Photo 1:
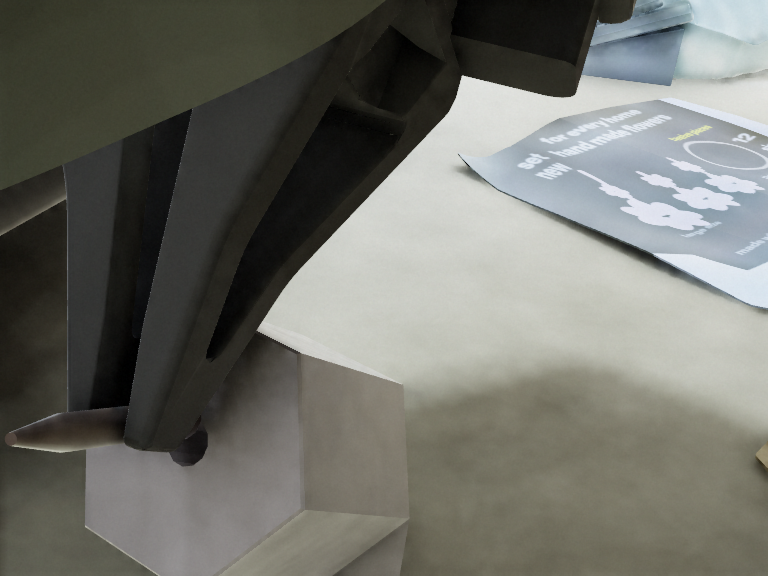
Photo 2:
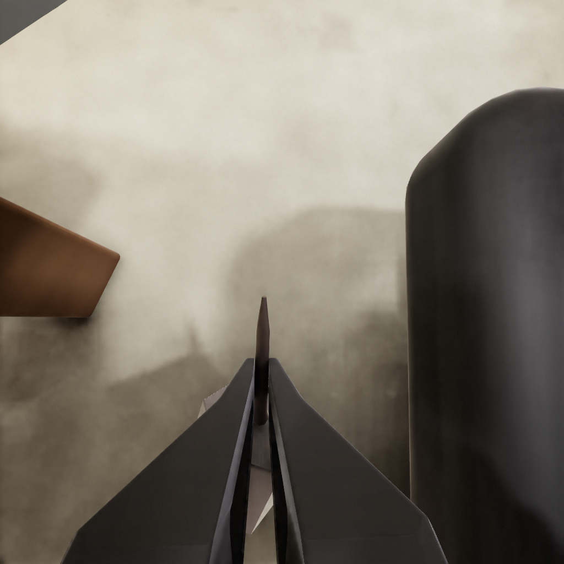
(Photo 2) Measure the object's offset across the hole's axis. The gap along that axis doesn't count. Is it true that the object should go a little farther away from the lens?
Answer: Yes

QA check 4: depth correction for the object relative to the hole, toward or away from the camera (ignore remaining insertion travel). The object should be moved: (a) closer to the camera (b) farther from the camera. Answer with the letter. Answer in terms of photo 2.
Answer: b

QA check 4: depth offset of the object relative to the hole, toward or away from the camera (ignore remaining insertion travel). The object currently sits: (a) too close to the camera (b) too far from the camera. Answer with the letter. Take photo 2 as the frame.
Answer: a

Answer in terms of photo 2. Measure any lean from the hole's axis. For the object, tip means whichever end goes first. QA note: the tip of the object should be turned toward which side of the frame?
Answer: Left
